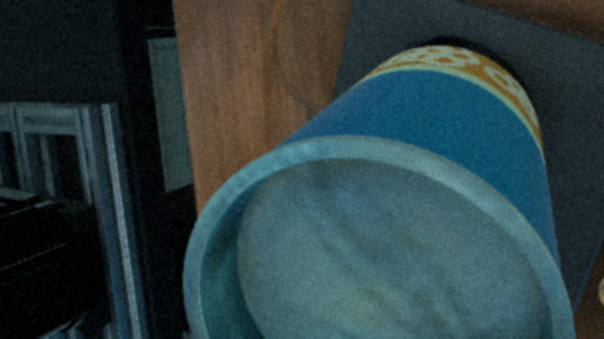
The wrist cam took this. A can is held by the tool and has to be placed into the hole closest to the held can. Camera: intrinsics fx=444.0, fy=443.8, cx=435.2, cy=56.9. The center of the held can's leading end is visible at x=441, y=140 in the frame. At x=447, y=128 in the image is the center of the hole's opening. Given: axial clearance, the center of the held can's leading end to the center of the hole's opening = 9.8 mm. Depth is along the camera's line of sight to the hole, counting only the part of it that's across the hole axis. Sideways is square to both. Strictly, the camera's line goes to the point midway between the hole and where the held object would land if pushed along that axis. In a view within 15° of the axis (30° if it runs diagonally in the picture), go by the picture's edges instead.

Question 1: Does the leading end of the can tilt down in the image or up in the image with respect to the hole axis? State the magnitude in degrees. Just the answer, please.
up, 14 deg
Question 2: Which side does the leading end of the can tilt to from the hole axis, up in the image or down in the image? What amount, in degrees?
up, 14 deg
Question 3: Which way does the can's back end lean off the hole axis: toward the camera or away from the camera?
toward
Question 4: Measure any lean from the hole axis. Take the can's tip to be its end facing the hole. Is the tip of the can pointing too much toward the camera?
No
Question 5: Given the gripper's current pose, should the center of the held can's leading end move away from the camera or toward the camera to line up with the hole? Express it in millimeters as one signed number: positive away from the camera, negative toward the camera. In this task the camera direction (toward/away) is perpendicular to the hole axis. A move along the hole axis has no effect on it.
1
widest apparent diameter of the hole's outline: 187 px
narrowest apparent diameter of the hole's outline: 164 px
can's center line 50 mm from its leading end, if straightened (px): x=350, y=198
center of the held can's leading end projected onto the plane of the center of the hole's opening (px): x=453, y=133
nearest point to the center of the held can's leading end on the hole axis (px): x=435, y=135
